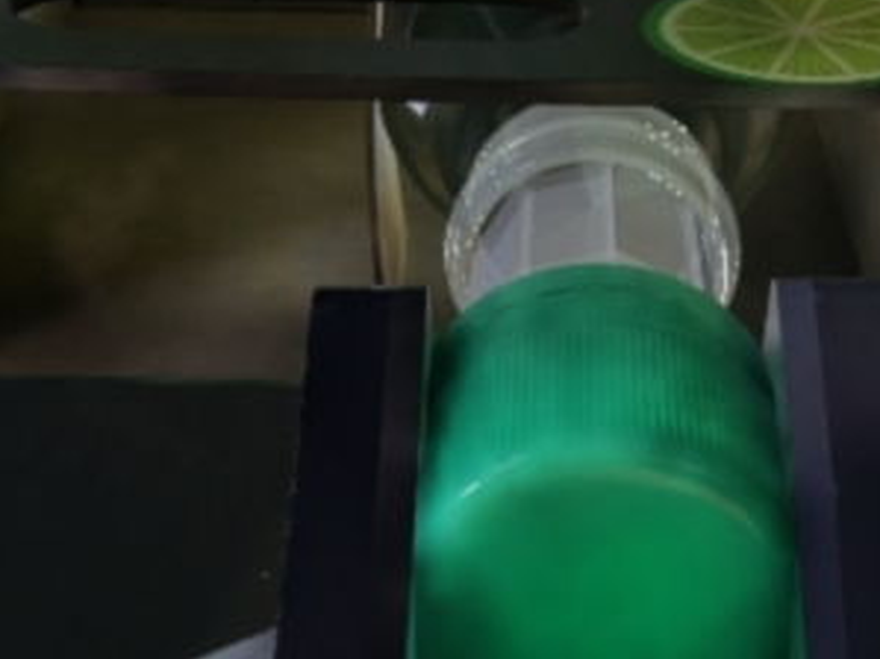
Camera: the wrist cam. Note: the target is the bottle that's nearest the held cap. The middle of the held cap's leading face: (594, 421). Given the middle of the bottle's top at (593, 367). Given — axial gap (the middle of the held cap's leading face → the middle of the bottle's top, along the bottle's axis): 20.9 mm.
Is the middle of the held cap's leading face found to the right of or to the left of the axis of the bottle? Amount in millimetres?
Left, 0.1 mm

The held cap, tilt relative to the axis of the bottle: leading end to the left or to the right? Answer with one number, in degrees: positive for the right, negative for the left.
-1

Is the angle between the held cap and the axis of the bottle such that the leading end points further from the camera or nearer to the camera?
Nearer

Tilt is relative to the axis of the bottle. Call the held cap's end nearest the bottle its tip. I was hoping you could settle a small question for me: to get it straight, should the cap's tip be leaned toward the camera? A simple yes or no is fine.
No

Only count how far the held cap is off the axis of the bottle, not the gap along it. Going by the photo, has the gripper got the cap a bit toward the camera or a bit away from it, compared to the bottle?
A bit toward the camera, 7.7 mm.

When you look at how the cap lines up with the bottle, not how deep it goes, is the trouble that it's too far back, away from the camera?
No

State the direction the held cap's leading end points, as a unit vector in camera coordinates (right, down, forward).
[-0.04, -0.39, 0.92]

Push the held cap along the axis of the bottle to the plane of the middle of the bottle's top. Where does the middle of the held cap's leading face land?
(591, 280)

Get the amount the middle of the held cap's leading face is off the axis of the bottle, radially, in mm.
7.7 mm

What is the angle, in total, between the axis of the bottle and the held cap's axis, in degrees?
4°
